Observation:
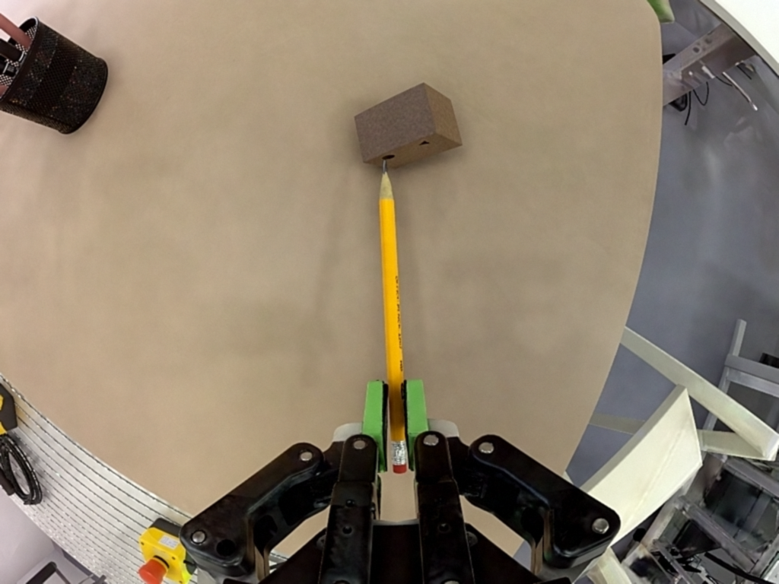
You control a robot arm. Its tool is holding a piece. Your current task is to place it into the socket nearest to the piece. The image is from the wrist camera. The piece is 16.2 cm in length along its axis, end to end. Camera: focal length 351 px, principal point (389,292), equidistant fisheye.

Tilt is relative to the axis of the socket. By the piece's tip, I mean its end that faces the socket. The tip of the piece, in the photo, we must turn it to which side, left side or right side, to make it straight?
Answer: left
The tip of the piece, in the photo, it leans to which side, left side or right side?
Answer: right
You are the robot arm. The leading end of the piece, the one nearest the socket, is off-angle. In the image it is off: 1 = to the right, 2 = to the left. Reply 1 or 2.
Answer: 1
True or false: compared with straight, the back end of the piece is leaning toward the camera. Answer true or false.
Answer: true
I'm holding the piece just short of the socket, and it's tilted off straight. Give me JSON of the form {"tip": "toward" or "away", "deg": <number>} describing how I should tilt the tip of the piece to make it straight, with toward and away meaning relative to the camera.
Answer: {"tip": "toward", "deg": 15}
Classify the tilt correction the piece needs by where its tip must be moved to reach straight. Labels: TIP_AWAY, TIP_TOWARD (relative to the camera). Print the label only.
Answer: TIP_TOWARD
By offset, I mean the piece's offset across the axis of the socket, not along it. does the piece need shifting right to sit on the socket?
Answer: yes
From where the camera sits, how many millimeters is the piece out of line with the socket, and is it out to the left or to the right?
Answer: 2.4 mm, to the left
